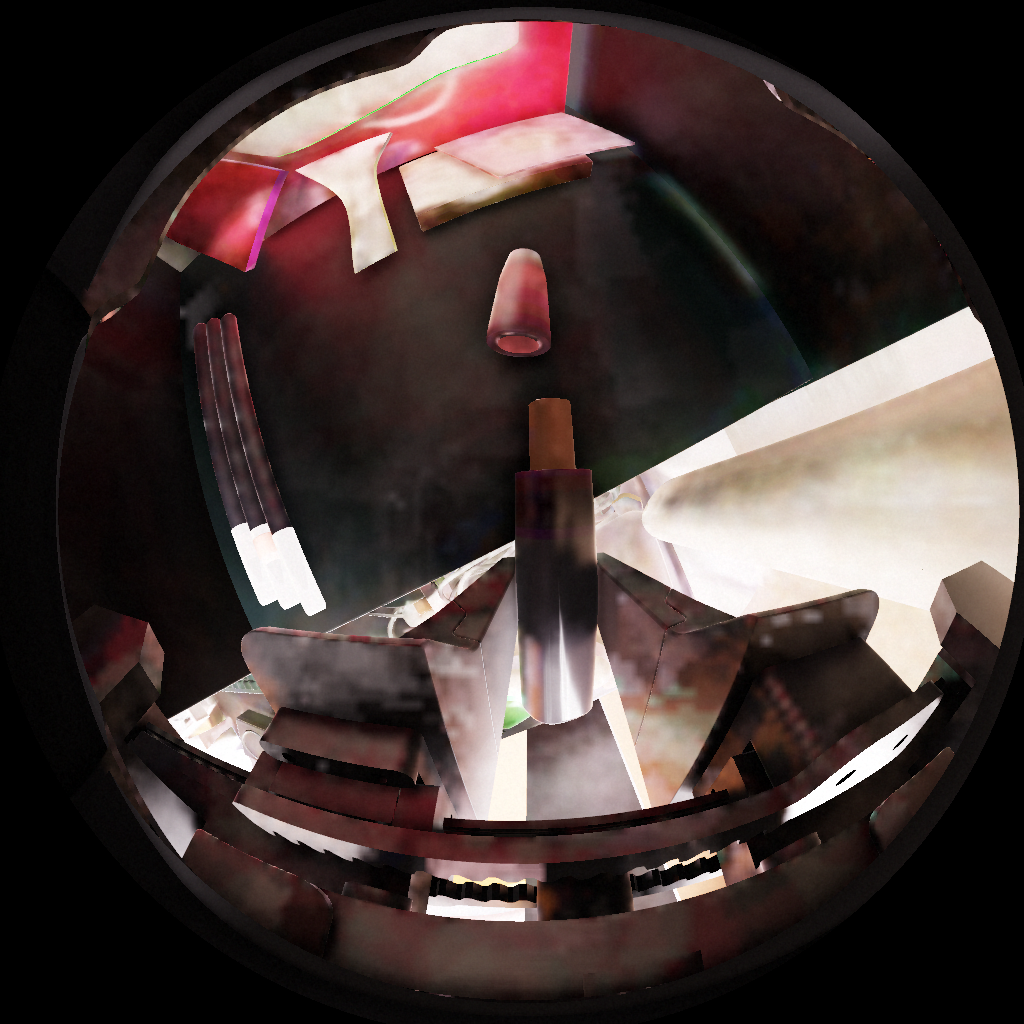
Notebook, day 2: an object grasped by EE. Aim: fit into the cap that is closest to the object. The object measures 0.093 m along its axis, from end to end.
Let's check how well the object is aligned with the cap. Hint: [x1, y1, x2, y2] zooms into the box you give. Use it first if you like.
[390, 310, 660, 580]
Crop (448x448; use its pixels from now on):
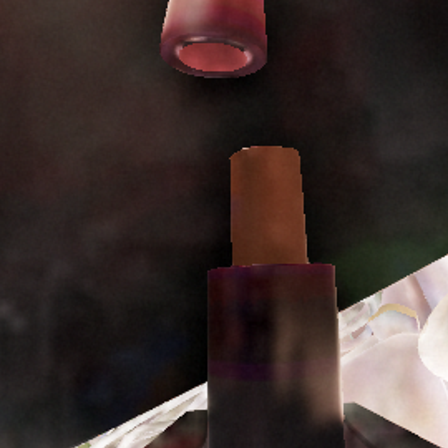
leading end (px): (264, 152)
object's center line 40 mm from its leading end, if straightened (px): (248, 393)
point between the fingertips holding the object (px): (263, 434)
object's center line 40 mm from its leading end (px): (275, 391)
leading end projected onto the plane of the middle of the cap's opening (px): (268, 58)
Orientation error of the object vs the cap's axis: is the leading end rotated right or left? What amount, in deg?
left, 7°
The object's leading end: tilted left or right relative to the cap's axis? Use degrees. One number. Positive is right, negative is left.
-7
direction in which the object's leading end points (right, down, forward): [-0.05, -1.00, -0.07]
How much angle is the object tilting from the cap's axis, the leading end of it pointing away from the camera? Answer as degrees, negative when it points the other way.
-5
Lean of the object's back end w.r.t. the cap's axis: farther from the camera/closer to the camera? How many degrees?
farther, 5°
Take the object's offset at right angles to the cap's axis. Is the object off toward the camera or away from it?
toward
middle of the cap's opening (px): (212, 57)
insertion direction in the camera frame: [0.07, -1.00, 0.01]
